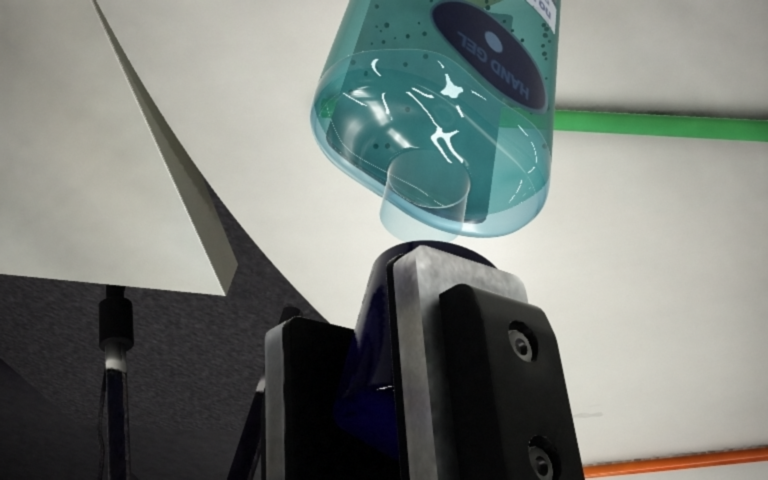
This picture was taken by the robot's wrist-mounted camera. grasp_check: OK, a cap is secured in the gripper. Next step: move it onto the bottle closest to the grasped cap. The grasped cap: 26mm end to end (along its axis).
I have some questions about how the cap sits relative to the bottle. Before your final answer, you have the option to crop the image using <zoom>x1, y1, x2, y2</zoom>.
<zoom>340, 80, 690, 430</zoom>
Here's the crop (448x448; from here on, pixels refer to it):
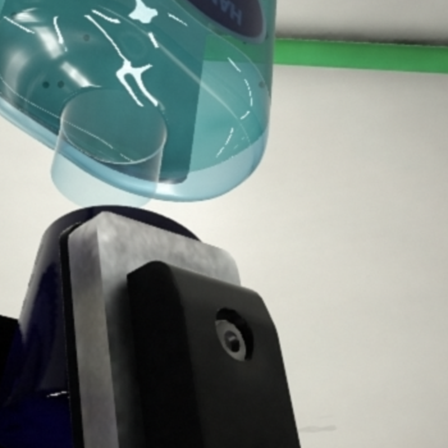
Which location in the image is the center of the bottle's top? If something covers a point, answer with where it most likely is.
[115, 126]
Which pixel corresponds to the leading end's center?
[126, 261]
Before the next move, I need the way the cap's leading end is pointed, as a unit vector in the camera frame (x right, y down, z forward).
[0.19, -0.75, 0.63]
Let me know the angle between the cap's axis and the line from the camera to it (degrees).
53 degrees
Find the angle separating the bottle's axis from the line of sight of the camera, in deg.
47 degrees
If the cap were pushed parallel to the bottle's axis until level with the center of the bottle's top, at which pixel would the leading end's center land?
[150, 121]
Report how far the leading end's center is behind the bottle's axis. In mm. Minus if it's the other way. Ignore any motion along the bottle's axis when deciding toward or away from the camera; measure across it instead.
-2
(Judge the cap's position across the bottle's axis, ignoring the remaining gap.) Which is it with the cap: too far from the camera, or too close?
Too close to the camera, 2 mm.
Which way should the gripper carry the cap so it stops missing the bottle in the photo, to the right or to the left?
It should carry it to the left.
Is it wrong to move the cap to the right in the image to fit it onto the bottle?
Yes
